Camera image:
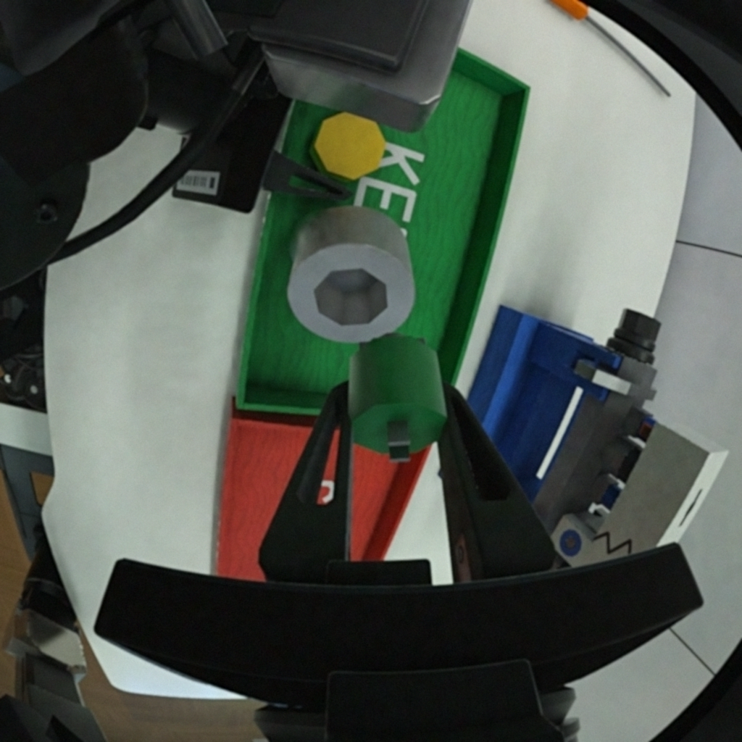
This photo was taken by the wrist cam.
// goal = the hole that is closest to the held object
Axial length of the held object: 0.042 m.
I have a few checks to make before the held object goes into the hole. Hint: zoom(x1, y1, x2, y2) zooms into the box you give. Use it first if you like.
zoom(180, 160, 540, 520)
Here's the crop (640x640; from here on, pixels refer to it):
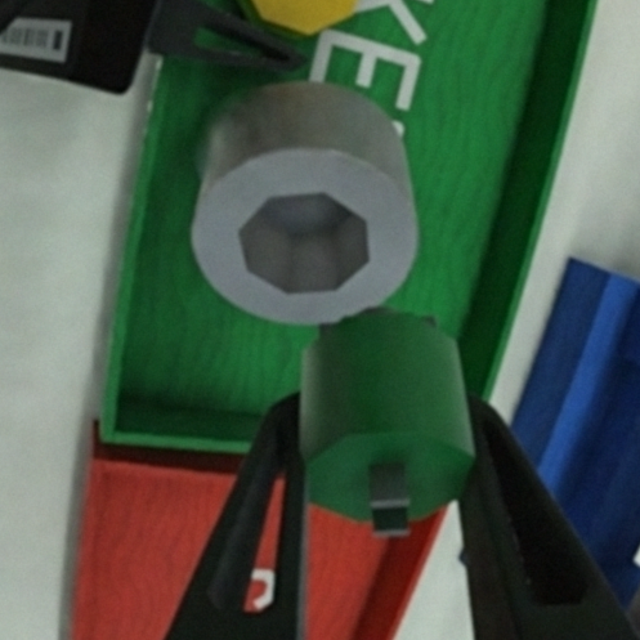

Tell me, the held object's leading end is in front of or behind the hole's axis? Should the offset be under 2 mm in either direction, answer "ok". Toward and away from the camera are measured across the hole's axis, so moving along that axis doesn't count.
in front

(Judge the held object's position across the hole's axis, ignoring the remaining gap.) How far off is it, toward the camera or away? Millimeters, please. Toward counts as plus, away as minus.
+6 mm
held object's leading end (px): x=377, y=328
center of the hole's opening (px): x=304, y=246
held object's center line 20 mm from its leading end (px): x=383, y=408
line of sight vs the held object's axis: 46°
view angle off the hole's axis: 39°

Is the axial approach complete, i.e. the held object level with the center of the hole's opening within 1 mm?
no
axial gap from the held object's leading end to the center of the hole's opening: 33 mm
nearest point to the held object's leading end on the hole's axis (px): x=300, y=349
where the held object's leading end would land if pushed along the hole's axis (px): x=370, y=226
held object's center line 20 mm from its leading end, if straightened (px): x=383, y=409
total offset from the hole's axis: 17 mm
